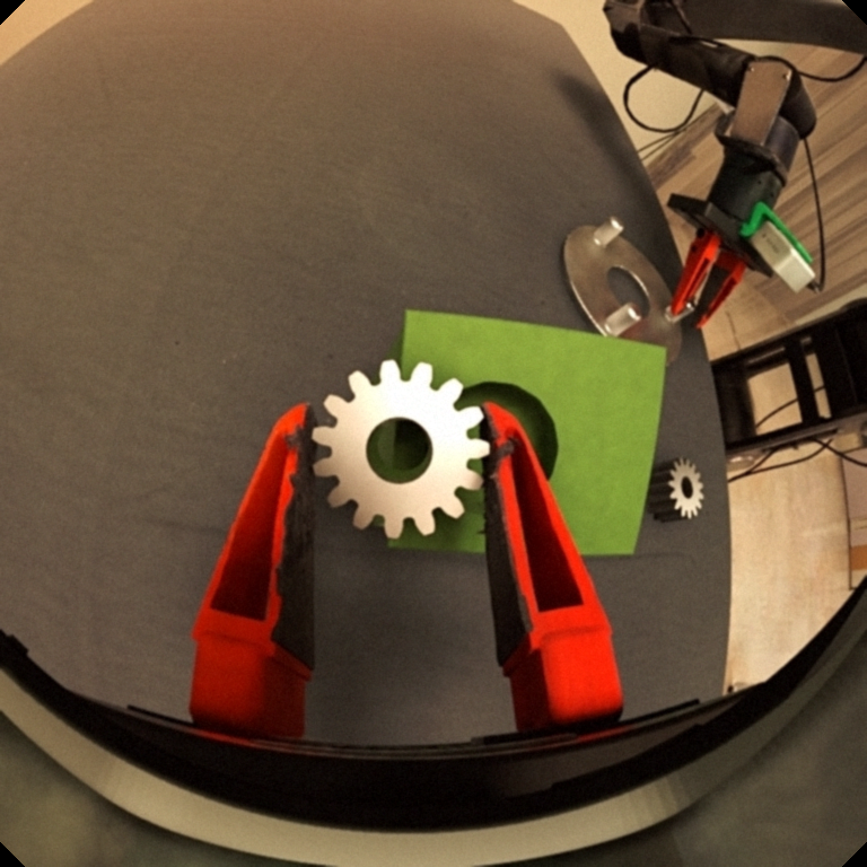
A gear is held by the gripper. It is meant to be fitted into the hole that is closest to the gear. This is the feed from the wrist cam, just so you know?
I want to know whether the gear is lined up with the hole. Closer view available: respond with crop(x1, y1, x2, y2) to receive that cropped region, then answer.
crop(170, 210, 620, 660)
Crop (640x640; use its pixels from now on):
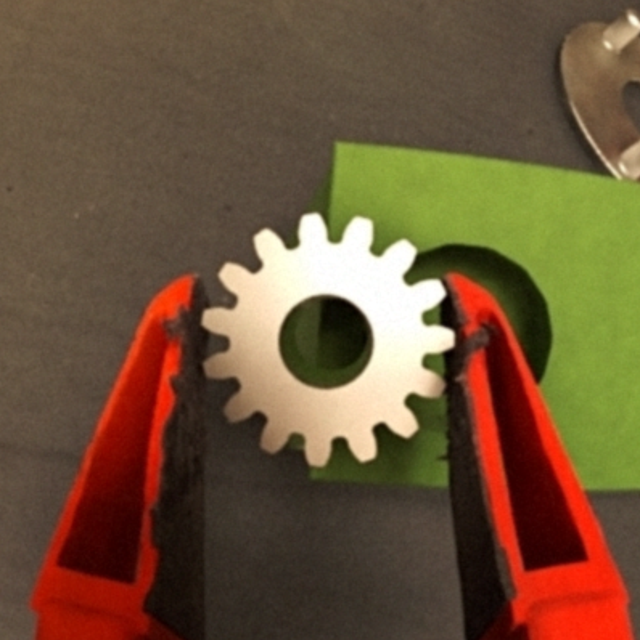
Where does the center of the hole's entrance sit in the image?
(459, 341)
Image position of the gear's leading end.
(331, 334)
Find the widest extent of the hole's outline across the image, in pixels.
193 px
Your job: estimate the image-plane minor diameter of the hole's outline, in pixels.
185 px
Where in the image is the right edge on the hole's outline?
(552, 340)
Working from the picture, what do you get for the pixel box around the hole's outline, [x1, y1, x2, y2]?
[362, 243, 551, 433]
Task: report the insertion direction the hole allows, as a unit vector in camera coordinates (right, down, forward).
[-0.04, -0.15, 0.99]
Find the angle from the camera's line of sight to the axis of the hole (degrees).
15°
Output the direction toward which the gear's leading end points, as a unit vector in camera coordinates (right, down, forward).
[-0.04, -0.02, 1.00]
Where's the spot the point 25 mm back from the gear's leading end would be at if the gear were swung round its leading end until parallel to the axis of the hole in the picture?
(326, 361)
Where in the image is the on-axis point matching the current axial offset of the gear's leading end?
(467, 349)
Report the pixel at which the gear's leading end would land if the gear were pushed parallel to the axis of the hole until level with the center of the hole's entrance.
(332, 327)
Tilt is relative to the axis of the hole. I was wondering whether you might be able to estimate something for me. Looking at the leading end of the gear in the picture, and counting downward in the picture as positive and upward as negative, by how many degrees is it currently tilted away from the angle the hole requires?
+7°
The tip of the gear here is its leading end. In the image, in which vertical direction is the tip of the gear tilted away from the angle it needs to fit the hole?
Down
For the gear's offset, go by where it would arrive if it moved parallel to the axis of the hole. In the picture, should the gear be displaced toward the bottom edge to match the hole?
Yes
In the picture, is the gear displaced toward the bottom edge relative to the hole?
No
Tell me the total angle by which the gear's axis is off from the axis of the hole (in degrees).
7°
